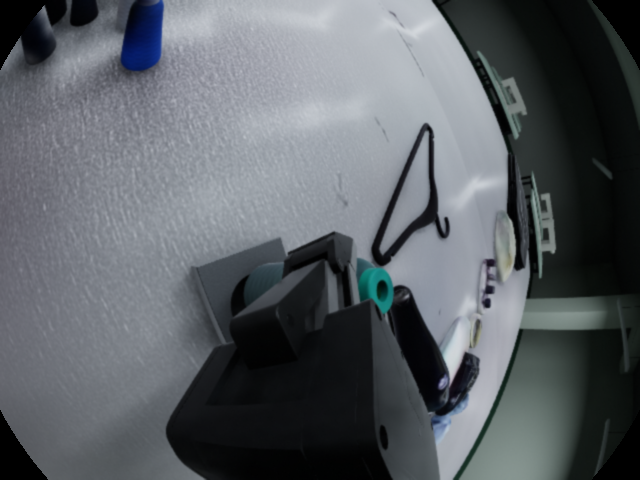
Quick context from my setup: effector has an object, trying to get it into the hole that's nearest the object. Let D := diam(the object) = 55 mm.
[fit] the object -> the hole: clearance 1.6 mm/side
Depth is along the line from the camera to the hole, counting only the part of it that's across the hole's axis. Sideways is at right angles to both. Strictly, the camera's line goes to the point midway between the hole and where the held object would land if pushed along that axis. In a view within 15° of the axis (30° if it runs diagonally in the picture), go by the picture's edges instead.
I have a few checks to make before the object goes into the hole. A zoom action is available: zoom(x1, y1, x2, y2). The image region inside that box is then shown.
zoom(140, 200, 400, 460)
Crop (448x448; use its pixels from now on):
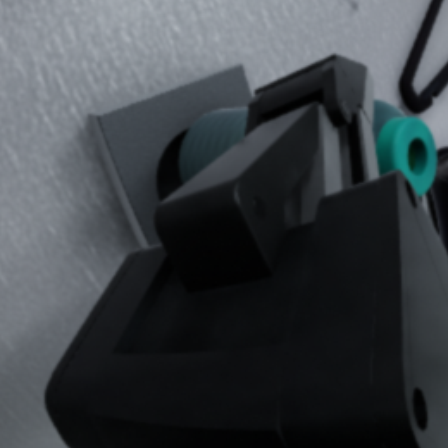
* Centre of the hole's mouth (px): (209, 179)
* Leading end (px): (225, 163)
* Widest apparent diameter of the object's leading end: 106 px
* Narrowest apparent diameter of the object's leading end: 89 px
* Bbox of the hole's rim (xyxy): [156, 124, 257, 232]
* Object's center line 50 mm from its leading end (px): (290, 162)
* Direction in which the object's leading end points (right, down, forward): [-0.69, 0.18, 0.70]
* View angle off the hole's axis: 24°
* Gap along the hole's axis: 10.1 mm
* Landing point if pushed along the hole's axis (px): (217, 161)
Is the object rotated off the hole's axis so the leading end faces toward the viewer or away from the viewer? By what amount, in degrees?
Toward, 6°
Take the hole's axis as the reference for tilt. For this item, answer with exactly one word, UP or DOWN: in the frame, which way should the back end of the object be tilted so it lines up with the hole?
DOWN
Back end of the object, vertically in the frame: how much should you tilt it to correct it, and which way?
8°, down
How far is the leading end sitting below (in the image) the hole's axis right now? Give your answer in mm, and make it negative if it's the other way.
-10.1
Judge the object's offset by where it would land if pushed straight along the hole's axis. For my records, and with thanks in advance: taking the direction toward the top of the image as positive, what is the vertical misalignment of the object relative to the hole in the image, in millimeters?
+10.1 mm
